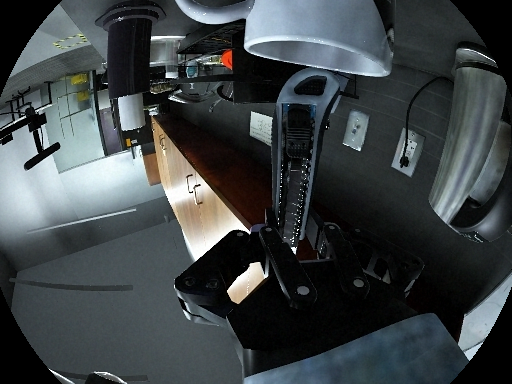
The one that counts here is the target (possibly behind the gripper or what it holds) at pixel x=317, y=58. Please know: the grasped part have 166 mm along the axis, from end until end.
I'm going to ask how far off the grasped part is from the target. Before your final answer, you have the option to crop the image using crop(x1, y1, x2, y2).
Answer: crop(220, 0, 470, 250)
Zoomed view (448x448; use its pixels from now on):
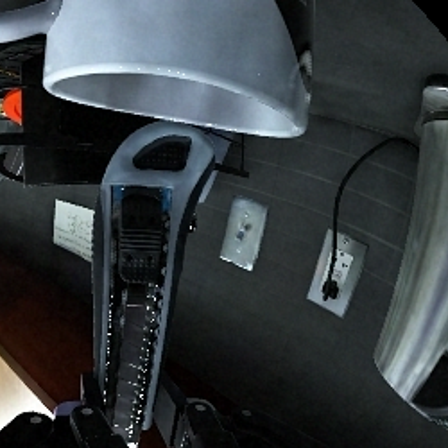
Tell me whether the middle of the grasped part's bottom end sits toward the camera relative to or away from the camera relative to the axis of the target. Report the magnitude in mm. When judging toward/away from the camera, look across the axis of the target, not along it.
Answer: Unclear from this view: somewhere between 3.0 mm away and 19.0 mm away. A closer look or another angle would help.
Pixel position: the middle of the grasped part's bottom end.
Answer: [171, 122]
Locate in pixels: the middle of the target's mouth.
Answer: [174, 104]
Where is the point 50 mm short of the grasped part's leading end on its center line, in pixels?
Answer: [164, 249]
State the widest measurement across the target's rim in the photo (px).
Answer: 244 px
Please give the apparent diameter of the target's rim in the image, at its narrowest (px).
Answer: 41 px
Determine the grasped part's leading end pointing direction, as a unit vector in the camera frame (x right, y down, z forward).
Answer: [-0.01, -0.86, -0.51]
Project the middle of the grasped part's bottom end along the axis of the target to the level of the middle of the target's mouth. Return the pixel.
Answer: [173, 109]
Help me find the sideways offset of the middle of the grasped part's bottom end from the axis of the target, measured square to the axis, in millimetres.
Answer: 11.4 mm
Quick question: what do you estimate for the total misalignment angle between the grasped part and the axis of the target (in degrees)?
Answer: 5.2°
